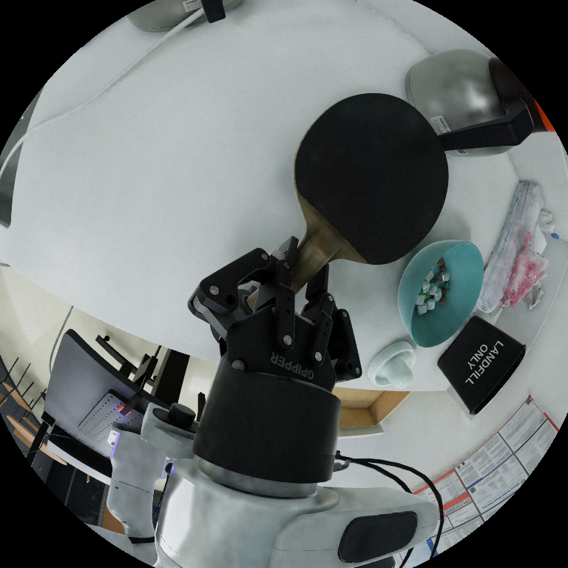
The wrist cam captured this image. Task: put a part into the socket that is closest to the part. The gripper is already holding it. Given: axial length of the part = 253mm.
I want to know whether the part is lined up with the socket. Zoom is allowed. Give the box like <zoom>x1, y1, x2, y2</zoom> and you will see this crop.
<zoom>200, 210, 350, 360</zoom>
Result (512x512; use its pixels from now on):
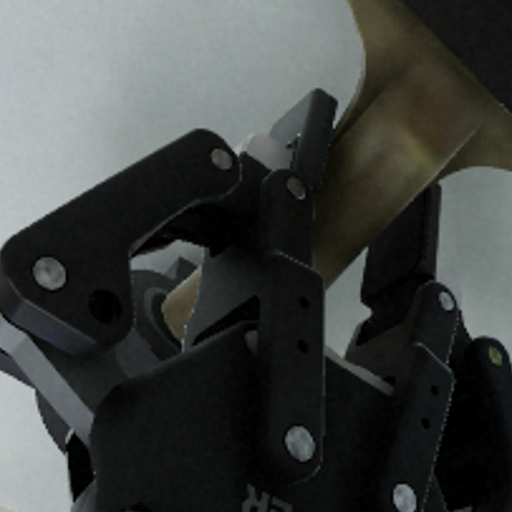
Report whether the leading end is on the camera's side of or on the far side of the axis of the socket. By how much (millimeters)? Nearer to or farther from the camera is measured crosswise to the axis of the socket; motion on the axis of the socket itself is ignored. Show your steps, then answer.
Leading end at (206, 341), socket at (201, 339)
Gap along the axis ≈ 3.6 mm
Pushed straight in, it lands at (198, 349)
Its miss has a component of 9.7 px towards the camera
Scale that way ≈ 1.28 px/mm
Offset = 9.7 / 1.28 = 7.6 mm
Answer: camera's side, 7.6 mm
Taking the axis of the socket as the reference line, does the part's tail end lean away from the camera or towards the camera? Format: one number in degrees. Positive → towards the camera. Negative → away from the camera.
4
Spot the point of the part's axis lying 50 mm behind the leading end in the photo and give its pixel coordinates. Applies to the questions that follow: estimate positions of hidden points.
(327, 212)
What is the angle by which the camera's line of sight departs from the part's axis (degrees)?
65 degrees
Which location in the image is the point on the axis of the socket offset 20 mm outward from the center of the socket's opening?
(246, 291)
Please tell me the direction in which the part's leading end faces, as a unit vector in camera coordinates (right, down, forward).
[-0.66, 0.71, 0.26]
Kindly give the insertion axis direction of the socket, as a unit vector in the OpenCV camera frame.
[-0.67, 0.71, 0.20]
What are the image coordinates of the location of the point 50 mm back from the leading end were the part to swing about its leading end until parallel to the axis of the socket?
(328, 211)
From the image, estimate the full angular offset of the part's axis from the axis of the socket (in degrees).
4 degrees
